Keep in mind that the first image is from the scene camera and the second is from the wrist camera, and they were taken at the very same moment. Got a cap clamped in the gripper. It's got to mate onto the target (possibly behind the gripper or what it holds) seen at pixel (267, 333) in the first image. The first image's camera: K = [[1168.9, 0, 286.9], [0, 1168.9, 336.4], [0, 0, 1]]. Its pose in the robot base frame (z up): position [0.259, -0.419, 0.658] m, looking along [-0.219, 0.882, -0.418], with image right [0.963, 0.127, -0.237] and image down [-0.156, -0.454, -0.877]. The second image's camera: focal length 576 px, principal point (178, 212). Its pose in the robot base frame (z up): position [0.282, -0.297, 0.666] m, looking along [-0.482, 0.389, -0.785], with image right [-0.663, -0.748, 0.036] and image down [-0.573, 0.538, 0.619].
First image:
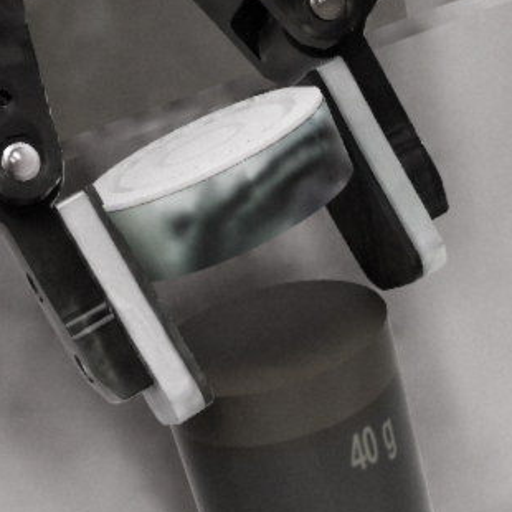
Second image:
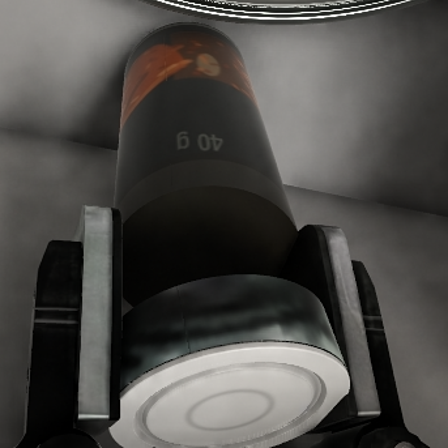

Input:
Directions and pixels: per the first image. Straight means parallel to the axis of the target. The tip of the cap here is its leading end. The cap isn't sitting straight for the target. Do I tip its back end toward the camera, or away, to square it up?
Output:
Toward
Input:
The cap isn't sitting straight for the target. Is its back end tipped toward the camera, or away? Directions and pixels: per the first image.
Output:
Away
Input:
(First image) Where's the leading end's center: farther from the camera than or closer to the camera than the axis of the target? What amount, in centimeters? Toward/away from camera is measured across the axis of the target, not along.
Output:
Closer, 0.03 cm
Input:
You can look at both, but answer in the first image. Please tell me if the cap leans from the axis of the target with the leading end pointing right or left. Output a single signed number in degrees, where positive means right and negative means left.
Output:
10
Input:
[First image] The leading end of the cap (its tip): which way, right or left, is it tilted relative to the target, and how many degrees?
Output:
Right, 10°
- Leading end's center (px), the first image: (235, 217)
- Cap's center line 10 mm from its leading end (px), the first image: (208, 160)
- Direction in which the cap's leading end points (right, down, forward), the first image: [0.40, 0.84, 0.36]
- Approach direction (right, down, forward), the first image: [0.24, 0.88, 0.42]
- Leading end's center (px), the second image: (215, 343)
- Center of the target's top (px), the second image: (206, 264)
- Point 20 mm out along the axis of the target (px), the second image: (214, 339)
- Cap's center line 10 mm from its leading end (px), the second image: (226, 395)
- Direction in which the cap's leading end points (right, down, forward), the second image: [-0.14, -0.72, 0.68]
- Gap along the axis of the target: 2.11 cm
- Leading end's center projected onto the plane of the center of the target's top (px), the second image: (207, 263)
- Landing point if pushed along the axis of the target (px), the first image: (267, 334)
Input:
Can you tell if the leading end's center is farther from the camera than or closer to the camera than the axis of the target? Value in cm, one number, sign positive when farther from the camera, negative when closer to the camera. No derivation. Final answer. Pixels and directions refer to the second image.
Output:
-0.02
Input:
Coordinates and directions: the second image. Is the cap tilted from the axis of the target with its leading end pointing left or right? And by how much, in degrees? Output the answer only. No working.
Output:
Left, 5°
